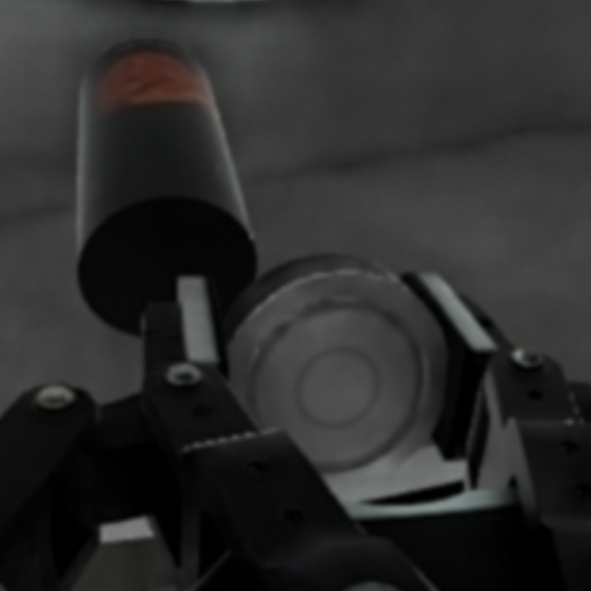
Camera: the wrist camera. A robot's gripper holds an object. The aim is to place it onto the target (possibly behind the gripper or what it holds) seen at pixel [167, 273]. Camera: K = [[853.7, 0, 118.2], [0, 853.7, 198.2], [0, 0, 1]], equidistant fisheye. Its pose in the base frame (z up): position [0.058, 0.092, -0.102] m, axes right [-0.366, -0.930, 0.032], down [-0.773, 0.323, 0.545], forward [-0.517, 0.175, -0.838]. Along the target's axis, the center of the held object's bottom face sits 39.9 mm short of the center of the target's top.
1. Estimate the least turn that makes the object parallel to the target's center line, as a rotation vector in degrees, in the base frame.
[-6, -23, 0]
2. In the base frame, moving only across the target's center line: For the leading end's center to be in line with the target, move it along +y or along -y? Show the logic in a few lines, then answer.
Move right ≈ -26.2 mm, along [-0.13, -0.99, 0.00]
Move farther from the camera ≈ 3.6 mm, along [-0.99, 0.13, 0.00]
y: -26.2 × -0.99 + 3.6 × 0.13 = 26.4 mm
Answer: +y
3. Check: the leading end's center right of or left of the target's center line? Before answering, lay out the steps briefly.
Leading end at (322, 362), target at (167, 273)
Gap along the axis ≈ 39.9 mm
Pushed straight on, it lands at (282, 234)
Its miss has a component of 120.0 px right
Scale that way ≈ 4.58 px/mm
Offset = 120.0 / 4.58 = 26.2 mm
Answer: Right
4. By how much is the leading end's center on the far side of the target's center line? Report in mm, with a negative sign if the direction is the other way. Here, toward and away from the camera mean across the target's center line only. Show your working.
Leading end at (322, 362), target at (167, 273)
Gap along the axis ≈ 39.9 mm
Pushed straight on, it lands at (282, 234)
Its miss has a component of 13.0 px closer to the camera
Scale that way ≈ 3.63 px/mm
Offset = 13.0 / 3.63 = 3.6 mm
Answer: -3.6
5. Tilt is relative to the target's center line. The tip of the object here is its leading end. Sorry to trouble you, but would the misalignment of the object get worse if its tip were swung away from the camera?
Yes
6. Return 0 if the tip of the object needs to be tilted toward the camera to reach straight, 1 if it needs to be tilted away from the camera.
0
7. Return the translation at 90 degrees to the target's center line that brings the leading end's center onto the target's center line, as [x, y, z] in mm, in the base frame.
[-0.2, 26.4, 0.0]
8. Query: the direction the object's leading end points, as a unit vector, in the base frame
[-0.39, 0.10, -0.92]
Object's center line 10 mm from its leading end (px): (334, 382)
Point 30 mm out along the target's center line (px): (179, 368)
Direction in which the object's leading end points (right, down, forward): [0.01, -0.17, 0.99]
